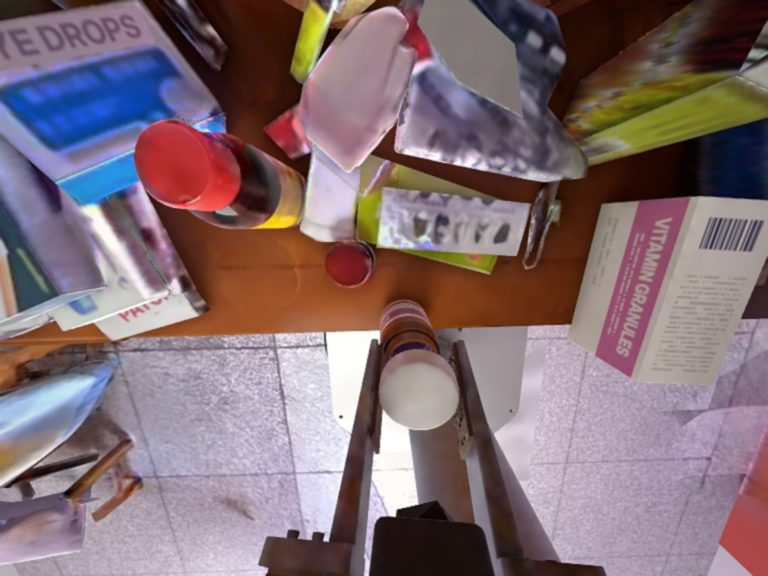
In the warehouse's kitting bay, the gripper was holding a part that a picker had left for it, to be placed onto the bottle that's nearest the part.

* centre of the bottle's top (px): (413, 364)
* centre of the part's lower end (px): (417, 383)
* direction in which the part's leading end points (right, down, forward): [0.09, -0.25, 0.96]
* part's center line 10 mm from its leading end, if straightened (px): (421, 396)
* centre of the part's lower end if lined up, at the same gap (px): (417, 383)
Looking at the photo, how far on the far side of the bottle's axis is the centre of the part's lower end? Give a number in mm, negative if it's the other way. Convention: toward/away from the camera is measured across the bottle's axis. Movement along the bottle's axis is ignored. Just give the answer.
-0.2
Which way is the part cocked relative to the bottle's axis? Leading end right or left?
right
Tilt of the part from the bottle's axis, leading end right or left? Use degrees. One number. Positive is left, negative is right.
-6.0
